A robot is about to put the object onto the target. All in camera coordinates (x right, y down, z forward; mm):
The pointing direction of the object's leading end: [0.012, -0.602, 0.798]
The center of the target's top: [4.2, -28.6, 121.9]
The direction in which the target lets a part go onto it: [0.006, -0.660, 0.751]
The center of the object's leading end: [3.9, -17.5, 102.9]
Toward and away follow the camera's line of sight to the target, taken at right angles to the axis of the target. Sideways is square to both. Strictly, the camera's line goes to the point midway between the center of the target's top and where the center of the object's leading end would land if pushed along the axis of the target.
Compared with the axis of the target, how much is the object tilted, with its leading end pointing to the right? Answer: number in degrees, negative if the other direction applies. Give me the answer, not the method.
0
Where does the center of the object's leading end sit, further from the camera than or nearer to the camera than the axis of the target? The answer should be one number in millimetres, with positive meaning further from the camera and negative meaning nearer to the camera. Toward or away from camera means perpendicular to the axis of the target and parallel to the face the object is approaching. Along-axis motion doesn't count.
-4.2
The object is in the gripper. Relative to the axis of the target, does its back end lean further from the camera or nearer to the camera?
nearer
